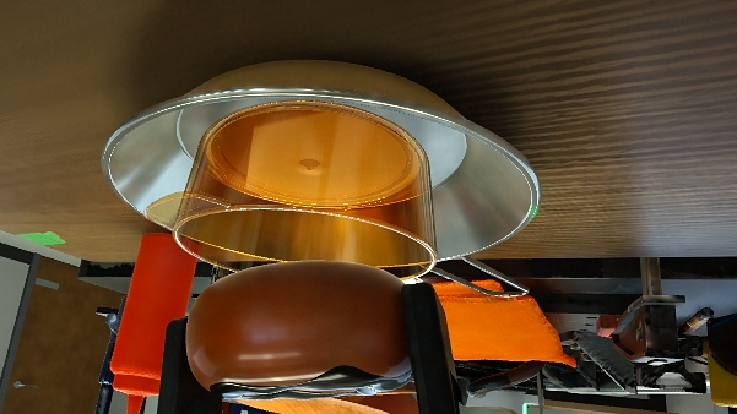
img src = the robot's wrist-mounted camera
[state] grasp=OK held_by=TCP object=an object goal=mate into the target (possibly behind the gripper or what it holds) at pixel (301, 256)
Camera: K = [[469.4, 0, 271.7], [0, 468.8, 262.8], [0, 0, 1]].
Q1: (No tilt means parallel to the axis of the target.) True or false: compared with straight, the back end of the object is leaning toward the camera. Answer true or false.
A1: true

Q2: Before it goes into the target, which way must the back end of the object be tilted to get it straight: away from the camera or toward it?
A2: The back end must be tilted 4.5° away from the camera.

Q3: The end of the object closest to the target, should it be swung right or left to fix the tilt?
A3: It should be swung right.

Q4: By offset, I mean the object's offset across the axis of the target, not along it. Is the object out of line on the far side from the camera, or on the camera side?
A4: On the camera side, 27.9 mm.

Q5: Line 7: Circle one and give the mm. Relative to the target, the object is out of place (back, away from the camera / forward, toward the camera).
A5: Forward, toward the camera, 27.9 mm

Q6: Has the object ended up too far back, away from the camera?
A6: No

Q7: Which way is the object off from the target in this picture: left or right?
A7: right

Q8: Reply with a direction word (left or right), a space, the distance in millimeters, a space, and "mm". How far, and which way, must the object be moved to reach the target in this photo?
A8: left 2.2 mm

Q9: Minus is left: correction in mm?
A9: -2.2 mm
